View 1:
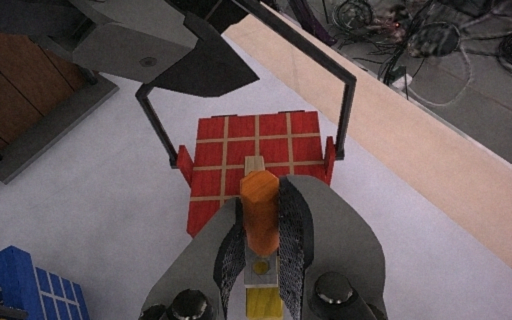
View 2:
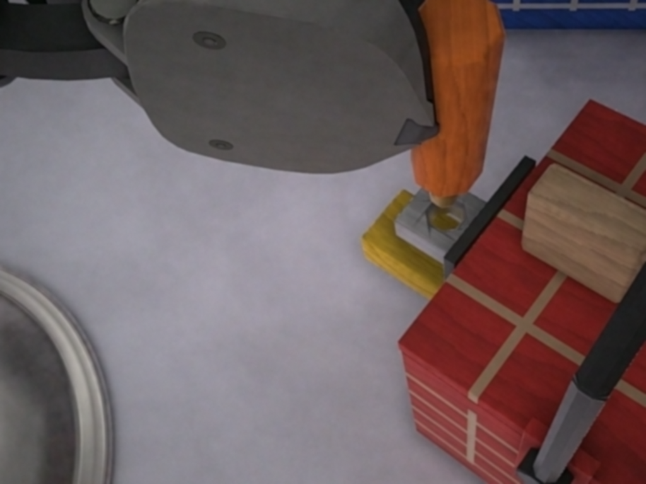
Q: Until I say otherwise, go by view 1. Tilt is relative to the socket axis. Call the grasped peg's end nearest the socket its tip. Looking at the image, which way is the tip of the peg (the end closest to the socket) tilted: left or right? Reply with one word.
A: left
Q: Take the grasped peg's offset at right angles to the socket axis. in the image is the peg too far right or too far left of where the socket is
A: too far right
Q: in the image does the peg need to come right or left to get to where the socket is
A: left
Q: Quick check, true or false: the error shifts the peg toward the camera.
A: False
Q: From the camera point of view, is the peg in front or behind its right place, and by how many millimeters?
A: Behind, 1 mm
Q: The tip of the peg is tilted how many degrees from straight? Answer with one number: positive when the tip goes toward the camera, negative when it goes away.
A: +4.6°
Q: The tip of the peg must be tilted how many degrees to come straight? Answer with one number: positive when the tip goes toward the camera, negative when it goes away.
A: -4.6°
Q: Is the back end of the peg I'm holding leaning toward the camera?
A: No.
